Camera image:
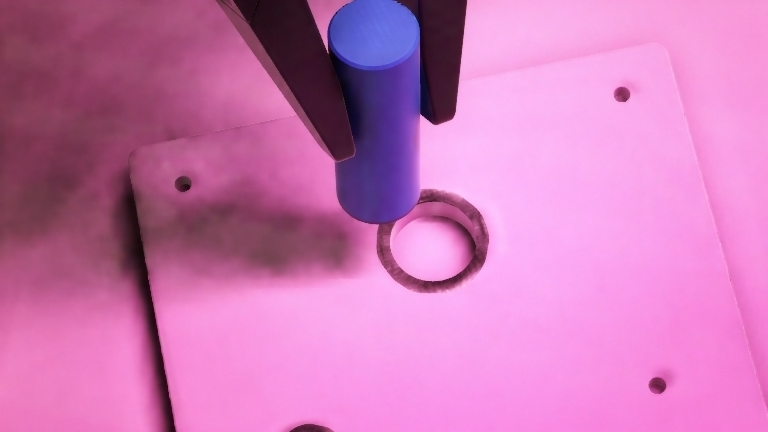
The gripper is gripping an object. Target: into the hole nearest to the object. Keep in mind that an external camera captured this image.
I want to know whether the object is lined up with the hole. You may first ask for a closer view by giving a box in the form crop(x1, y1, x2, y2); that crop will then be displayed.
crop(220, 0, 640, 420)
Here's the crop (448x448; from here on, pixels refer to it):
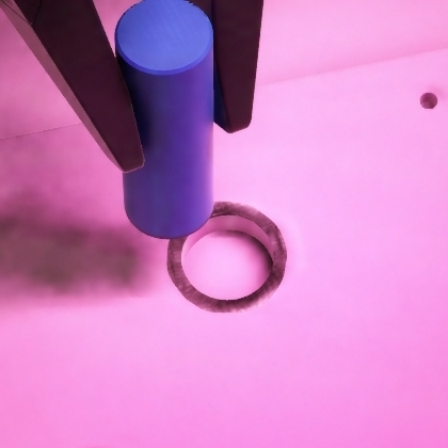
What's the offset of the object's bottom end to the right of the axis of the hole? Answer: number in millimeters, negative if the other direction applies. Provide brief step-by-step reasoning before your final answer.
Bottom at (169, 203), hole at (227, 256)
Gap along the axis ≈ 20.2 mm
Pushed straight in, it lands at (173, 245)
Its miss has a component of 52.4 px to the left
Scale that way ≈ 5.4 px/mm
Offset = 52.4 / 5.4 = 9.7 mm
Answer: -9.7
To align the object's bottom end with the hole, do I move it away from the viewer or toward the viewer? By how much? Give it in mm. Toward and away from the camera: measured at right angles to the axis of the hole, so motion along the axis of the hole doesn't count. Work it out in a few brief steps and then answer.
Bottom at (169, 203), hole at (227, 256)
Gap along the axis ≈ 20.2 mm
Pushed straight in, it lands at (173, 245)
Its miss has a component of 15.9 px away from the viewer
Scale that way ≈ 5.02 px/mm
Offset = 15.9 / 5.02 = 3.2 mm
Answer: toward, 3.2 mm
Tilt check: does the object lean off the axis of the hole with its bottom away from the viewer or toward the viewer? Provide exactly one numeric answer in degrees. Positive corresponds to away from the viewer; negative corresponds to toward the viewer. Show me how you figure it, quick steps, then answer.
Bottom at (169, 203)
30 mm back along its center line: (165, 104)
If it were straight, that would be at (161, 134)
The difference has a component of 31.0 px away from the viewer
At about 5.42 px/mm, that's 31.0 / 5.42 = 5.7 mm
Its tail end leans asin(5.7 / 30) = 11° that way, so its bottom points toward the viewer
Answer: -11
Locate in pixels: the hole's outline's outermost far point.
(223, 213)
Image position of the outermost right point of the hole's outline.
(273, 252)
